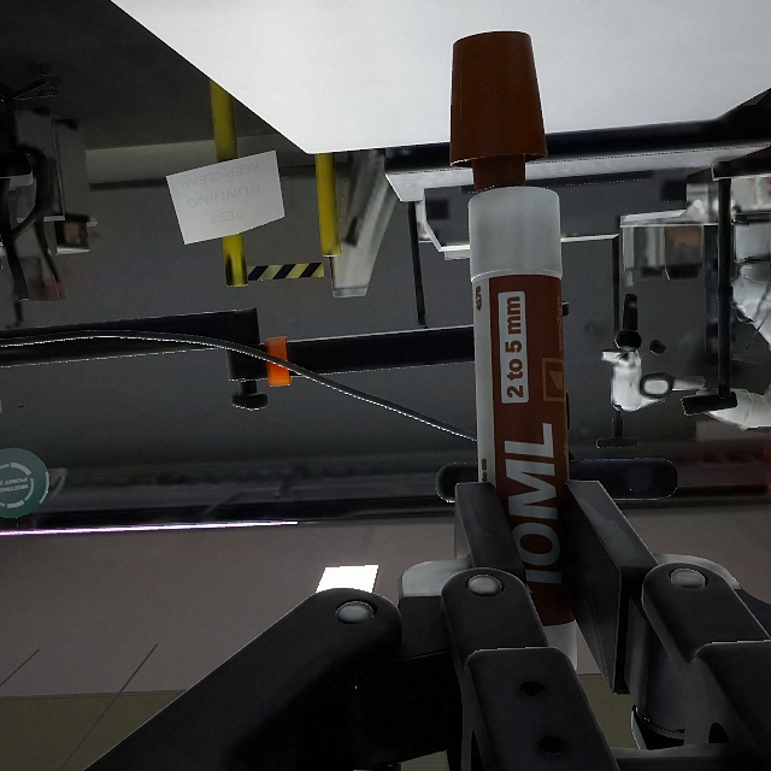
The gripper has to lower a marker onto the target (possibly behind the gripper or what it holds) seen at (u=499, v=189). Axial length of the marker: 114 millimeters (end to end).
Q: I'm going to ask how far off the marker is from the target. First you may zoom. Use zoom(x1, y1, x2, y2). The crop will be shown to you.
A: zoom(400, 130, 610, 340)
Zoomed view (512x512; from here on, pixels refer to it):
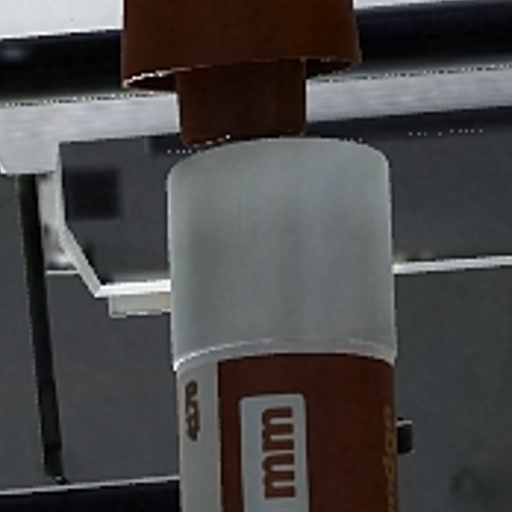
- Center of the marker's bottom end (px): (276, 169)
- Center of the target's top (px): (244, 144)
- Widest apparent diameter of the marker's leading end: 222 px
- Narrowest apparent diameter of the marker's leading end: 64 px
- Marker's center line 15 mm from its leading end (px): (283, 351)
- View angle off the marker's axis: 73°
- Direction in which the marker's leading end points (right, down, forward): [-0.02, -1.00, 0.09]
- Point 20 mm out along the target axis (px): (258, 394)
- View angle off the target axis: 86°
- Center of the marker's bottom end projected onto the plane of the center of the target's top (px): (275, 143)
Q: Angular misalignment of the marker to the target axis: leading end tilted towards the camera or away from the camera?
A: Away
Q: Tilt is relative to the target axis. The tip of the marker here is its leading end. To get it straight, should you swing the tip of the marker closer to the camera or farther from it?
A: closer
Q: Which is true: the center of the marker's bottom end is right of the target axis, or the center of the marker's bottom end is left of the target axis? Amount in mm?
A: 2.5 mm right
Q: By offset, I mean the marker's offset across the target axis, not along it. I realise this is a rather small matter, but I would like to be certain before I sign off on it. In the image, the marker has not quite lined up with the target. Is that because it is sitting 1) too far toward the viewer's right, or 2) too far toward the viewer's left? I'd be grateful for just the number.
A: 1
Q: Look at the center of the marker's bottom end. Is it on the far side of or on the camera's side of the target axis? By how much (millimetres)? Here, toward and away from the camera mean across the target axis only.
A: Hard to tell from this view: somewhere between 1.0 mm to the camera's side and 12.0 mm to the far side. A closer look or another angle would help.
